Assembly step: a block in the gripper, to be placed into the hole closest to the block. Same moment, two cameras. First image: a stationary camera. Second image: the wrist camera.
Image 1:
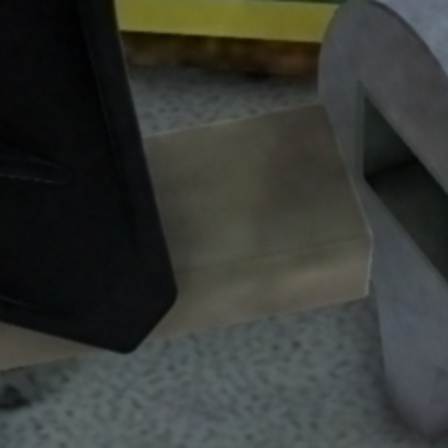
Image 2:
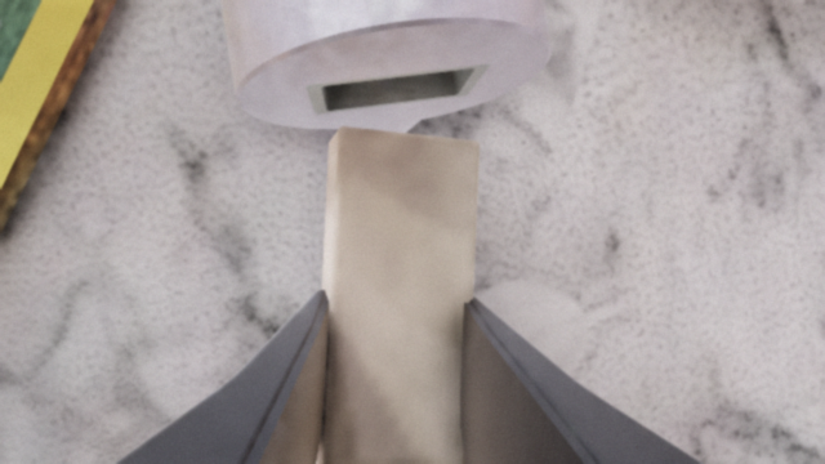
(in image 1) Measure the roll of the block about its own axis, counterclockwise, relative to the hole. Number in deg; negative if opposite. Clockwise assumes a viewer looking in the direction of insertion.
-11
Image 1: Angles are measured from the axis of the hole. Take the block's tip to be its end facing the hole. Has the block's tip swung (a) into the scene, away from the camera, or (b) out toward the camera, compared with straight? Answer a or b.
b
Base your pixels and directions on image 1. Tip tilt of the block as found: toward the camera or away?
As found, the tip is tilted 9° toward the camera.
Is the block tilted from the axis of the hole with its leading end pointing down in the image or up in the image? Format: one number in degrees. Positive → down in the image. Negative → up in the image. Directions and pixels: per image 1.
8
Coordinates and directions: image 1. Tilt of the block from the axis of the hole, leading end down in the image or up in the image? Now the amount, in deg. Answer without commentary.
Down, 8 deg
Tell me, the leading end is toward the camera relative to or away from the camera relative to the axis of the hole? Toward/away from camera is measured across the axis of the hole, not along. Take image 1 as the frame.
Toward
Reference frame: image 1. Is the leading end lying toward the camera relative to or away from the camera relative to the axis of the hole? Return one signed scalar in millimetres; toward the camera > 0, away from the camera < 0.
1
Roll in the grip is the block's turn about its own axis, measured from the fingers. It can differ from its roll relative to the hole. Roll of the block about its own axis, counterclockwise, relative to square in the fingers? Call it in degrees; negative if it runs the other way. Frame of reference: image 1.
-12
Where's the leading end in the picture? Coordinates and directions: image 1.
(346, 198)
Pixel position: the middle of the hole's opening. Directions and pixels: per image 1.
(408, 190)
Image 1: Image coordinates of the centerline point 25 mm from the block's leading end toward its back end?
(175, 232)
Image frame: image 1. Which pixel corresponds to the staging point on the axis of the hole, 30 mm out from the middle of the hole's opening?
(219, 255)
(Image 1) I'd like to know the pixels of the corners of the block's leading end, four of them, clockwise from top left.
(324, 99), (375, 237), (369, 299), (320, 162)
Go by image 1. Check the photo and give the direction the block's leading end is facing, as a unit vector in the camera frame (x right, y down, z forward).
[0.96, -0.19, 0.20]
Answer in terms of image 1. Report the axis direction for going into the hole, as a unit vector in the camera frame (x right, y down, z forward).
[0.89, -0.31, 0.34]
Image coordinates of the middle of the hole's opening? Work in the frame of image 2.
(396, 91)
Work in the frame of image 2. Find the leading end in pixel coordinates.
(402, 140)
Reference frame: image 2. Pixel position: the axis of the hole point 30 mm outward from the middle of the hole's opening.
(420, 248)
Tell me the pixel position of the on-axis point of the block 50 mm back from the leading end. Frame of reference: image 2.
(389, 411)
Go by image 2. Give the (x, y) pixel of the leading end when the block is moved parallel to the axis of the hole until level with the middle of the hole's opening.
(394, 88)
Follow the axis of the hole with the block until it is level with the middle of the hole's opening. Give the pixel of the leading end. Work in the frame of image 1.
(407, 178)
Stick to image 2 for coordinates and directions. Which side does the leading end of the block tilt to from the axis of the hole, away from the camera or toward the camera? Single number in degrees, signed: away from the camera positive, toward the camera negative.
1
